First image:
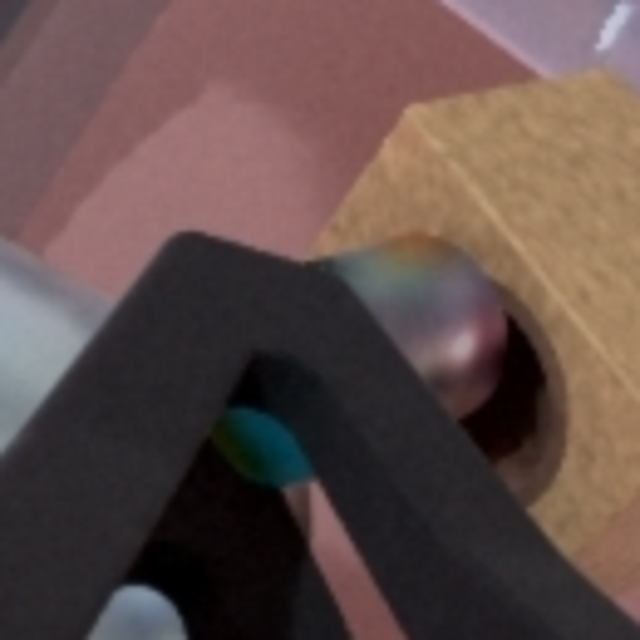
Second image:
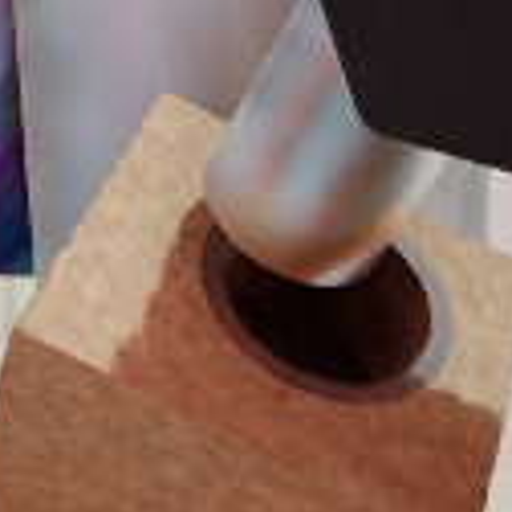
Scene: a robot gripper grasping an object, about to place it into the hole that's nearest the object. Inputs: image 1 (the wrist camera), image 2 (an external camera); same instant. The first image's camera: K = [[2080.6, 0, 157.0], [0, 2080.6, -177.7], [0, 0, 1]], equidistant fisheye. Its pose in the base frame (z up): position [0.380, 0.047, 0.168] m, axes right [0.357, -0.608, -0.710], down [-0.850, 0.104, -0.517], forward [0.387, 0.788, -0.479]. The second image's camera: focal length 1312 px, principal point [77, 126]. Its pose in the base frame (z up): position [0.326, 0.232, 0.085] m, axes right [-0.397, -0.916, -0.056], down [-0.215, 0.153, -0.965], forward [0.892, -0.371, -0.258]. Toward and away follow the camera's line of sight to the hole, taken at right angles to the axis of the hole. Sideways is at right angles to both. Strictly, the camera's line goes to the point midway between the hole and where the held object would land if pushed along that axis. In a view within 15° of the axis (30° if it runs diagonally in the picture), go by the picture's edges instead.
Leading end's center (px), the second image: [291, 210]
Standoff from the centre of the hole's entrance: 3.2 mm

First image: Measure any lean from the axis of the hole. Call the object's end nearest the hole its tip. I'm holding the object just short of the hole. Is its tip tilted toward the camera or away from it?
Away from the camera.

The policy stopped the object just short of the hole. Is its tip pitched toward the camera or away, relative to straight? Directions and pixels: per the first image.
Its tip is pitched away from the camera.
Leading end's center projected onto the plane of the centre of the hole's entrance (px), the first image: [449, 320]

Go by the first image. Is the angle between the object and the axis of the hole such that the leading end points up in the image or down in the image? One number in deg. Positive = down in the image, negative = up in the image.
-2
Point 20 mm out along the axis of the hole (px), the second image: [418, 126]
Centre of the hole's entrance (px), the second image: [327, 289]
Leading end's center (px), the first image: [424, 328]
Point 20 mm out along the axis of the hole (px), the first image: [299, 450]
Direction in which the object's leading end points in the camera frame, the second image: [-0.33, 0.70, 0.63]
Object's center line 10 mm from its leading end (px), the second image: [344, 128]
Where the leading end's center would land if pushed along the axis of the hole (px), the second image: [279, 233]
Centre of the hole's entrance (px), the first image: [466, 395]

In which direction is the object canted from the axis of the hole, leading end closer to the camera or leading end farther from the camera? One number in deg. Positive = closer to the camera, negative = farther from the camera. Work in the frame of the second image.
+6
